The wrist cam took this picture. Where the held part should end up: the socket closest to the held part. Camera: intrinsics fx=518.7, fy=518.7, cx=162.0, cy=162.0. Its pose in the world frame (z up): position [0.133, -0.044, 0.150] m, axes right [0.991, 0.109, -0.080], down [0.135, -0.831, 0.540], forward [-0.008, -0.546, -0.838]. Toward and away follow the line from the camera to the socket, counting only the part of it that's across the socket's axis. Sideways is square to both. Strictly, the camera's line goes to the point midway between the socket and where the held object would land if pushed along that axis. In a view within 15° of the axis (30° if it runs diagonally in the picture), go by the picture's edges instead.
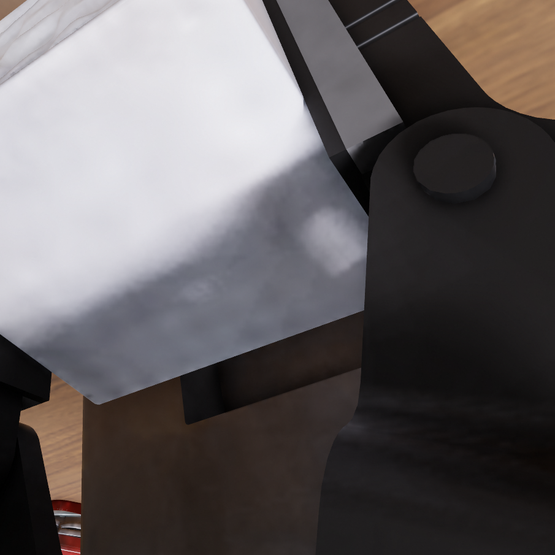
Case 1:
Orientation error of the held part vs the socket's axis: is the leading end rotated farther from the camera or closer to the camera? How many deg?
closer, 10°

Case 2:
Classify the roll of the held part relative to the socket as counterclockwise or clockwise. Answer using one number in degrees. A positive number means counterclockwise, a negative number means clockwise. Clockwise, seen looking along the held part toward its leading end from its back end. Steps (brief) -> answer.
Across its leading end, its midline runs from (115, 289) to (367, 174)
Matched to the socket, that would run from (115, 289) to (367, 174)
So it's rolled about 0°
So: 0

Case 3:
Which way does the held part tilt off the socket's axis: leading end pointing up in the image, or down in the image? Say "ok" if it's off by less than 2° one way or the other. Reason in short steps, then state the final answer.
Leading end at (228, 237)
50 mm back along its center line: (46, 25)
If it were straight, that would be at (29, 66)
The difference has a component of 45.8 px up in the image
At about 7.41 px/mm, that's 45.8 / 7.41 = 6.2 mm
Its back end leans asin(6.2 / 50) = 7° that way, so its leading end points down in the image
So: down

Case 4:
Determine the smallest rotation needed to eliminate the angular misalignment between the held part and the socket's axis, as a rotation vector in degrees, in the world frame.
[9, 8, 1]

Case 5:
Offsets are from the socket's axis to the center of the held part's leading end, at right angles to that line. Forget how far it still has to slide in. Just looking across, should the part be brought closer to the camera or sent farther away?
farther away

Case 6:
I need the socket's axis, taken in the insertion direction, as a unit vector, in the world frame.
[0.65, -0.71, -0.28]

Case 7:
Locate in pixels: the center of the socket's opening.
(266, 279)

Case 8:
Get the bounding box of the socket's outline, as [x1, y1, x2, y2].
[164, 150, 428, 425]

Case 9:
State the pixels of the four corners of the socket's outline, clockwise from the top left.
(164, 238), (338, 150), (428, 345), (185, 425)

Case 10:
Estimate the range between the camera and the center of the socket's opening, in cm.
13.0 cm

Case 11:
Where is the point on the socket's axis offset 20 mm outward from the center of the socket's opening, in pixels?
(223, 243)

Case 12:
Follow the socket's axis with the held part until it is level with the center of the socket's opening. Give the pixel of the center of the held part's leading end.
(300, 299)
